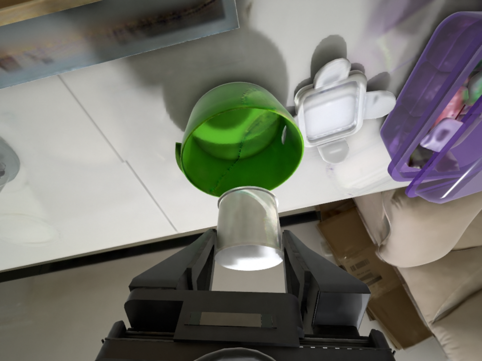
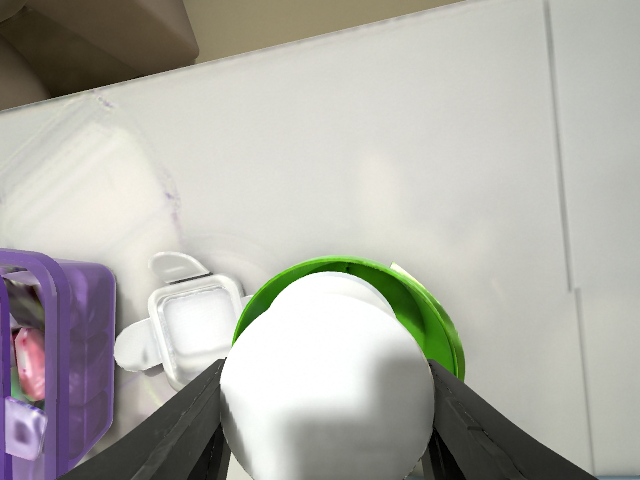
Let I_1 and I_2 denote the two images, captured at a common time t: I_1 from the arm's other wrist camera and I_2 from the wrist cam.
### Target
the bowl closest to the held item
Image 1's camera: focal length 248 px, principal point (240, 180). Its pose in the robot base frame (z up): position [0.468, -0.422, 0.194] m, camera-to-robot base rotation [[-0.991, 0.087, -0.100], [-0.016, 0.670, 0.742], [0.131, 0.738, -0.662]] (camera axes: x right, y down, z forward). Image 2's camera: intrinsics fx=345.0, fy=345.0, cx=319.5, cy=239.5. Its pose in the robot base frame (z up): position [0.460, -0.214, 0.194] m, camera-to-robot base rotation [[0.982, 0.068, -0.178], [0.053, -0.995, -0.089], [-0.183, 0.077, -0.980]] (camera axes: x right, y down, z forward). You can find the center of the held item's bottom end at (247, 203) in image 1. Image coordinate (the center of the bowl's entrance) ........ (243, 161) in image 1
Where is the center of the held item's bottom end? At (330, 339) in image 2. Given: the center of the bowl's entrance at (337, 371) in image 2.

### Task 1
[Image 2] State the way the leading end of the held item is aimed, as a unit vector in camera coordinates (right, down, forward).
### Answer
[0.05, -0.02, 1.00]

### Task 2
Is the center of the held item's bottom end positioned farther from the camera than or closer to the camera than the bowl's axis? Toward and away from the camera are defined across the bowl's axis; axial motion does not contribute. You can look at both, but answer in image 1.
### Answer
Farther

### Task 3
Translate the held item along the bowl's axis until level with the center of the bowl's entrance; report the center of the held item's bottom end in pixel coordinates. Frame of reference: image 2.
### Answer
(339, 318)

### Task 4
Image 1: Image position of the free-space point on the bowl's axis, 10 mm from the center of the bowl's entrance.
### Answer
(245, 170)

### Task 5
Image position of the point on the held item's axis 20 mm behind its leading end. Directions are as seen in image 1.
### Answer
(248, 225)

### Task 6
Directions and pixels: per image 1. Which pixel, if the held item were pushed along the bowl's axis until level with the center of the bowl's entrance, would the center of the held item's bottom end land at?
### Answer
(243, 180)

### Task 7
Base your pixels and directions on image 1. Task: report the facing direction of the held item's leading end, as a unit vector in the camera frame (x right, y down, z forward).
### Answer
[0.00, -0.79, 0.62]

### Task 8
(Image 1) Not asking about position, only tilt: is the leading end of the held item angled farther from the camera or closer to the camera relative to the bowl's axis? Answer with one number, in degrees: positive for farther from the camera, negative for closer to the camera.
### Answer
-3

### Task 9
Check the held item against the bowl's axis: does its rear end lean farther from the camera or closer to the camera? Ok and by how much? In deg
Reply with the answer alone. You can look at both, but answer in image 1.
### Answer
3° farther

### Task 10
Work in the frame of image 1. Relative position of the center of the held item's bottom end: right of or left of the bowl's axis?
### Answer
Left

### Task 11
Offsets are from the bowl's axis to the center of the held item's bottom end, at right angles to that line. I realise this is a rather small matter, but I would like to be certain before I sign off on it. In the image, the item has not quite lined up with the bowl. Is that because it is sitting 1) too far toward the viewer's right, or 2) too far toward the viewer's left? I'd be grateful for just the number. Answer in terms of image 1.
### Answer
2

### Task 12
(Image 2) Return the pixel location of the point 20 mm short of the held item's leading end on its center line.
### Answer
(328, 360)

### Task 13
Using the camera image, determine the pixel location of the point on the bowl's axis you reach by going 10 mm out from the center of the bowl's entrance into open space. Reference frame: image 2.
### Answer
(333, 382)

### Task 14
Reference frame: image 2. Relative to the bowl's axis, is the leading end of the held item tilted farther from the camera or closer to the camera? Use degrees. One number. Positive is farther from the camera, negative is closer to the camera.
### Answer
+6

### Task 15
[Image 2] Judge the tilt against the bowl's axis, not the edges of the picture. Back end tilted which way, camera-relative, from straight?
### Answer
Toward the camera.
